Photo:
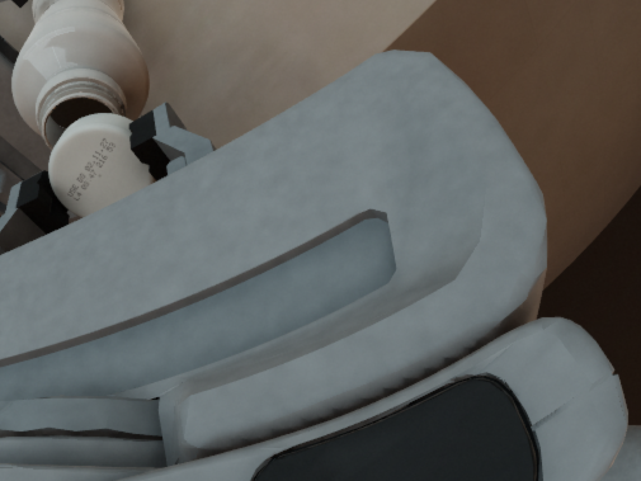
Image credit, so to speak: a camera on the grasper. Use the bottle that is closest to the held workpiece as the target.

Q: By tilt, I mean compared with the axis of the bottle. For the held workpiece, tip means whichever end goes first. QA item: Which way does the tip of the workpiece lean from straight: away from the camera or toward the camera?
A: The tip leans 12° away from the camera.

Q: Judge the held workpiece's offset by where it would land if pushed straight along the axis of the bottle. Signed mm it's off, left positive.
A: -9 mm

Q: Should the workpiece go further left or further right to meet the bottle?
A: left

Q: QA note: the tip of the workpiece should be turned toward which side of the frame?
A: Left

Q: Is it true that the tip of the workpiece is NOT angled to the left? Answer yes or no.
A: yes

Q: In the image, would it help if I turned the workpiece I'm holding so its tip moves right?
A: No
